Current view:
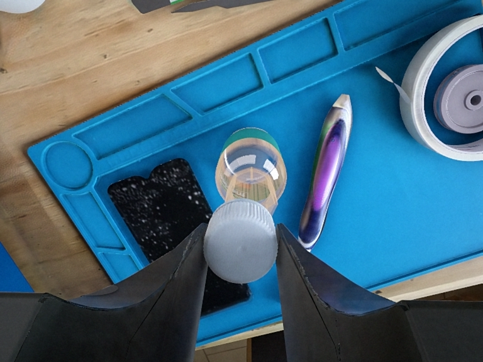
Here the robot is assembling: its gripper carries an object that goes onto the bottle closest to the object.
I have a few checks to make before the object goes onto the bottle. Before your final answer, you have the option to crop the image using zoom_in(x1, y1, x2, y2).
zoom_in(180, 140, 320, 280)
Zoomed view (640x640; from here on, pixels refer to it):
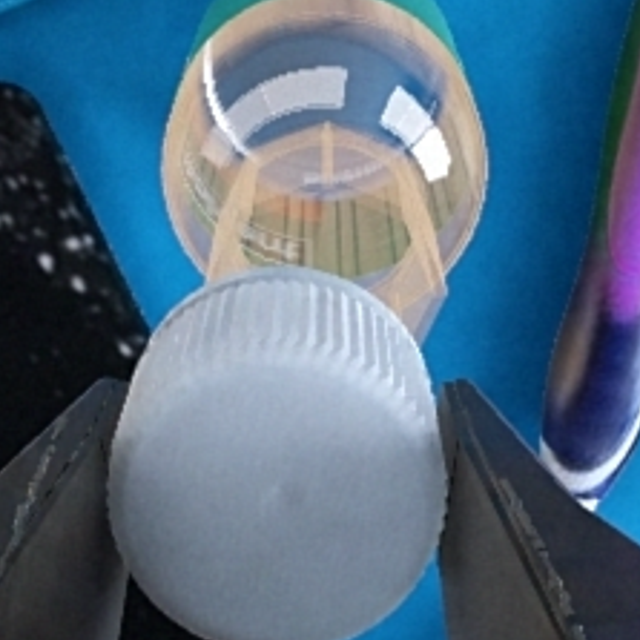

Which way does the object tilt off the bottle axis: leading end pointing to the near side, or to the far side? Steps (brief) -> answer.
If it were straight, the object would be seen about 28° from end-on
It's seen about 22° from end-on
Its rear end leans 28 - 22 = 6° to the near side, so its leading end points to the far side
Final answer: Far side

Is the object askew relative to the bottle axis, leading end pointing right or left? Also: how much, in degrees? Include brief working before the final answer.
Leading end at (282,409)
20 mm back along its center line: (276,491)
If it were straight, that would be at (276,513)
The difference has a component of 1.0 px left
At about 10.81 px/mm, that's 1.0 / 10.81 = 0.1 mm
Its rear end leans asin(0.1 / 20) = 0° that way
Final answer: 0°

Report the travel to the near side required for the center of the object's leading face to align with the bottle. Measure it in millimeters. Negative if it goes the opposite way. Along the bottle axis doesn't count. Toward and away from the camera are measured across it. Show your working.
Leading end at (282,409), bottle at (325,291)
Gap along the axis ≈ 9.8 mm
Pushed straight on, it lands at (284,367)
Its miss has a component of 76.4 px to the far side
Scale that way ≈ 8.17 px/mm
Offset = 76.4 / 8.17 = 9.4 mm
Final answer: +9.4

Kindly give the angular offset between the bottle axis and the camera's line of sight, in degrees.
24°

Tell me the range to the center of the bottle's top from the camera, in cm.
15.8 cm
